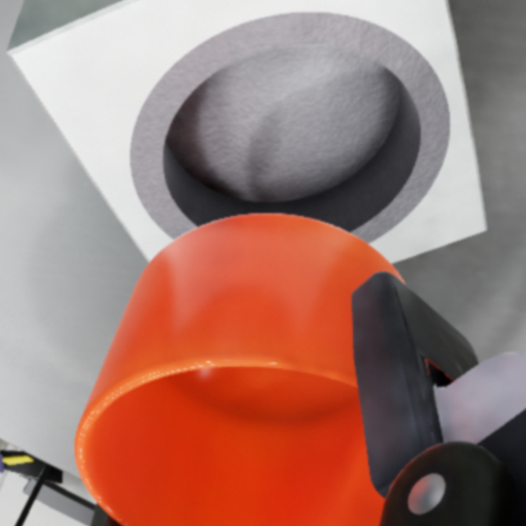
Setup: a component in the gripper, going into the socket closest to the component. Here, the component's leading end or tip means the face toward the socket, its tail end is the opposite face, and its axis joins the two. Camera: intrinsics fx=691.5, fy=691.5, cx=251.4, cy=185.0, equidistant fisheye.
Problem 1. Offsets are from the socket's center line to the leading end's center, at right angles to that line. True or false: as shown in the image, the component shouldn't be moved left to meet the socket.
True

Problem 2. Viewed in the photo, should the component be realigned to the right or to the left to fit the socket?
Right

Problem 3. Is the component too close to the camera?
No.

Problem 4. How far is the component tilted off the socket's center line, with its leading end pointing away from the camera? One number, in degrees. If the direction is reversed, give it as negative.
13

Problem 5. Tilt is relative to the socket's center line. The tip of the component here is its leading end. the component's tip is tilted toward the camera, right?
no

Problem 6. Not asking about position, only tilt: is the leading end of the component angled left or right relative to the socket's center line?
right

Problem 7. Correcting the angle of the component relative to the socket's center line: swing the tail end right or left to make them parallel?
right

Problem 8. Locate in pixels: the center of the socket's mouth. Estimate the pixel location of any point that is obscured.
[294, 158]

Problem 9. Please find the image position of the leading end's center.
[272, 324]

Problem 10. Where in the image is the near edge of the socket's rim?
[273, 47]

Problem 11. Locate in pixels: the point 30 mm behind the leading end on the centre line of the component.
[260, 459]

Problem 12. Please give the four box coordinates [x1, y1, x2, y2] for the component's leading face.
[136, 208, 411, 413]

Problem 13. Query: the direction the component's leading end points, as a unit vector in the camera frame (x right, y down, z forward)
[0.08, -0.51, 0.86]

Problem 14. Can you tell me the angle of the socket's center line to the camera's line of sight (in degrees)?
40°

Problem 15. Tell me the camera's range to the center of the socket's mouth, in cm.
14.8 cm

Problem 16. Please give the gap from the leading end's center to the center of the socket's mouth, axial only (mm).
38.4 mm

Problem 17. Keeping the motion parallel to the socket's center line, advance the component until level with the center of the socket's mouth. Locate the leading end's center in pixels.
[248, 183]

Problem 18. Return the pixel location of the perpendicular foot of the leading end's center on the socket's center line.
[330, 297]
